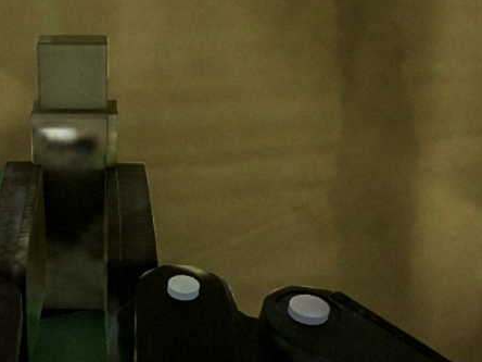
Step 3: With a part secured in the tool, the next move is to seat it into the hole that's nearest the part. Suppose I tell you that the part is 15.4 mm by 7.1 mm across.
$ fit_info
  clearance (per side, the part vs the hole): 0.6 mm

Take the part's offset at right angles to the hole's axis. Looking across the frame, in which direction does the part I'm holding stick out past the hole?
To the right.
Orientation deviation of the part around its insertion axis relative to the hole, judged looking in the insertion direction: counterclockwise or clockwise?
clockwise
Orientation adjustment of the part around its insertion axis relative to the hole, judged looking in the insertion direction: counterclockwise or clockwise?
counterclockwise
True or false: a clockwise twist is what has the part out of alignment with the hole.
True
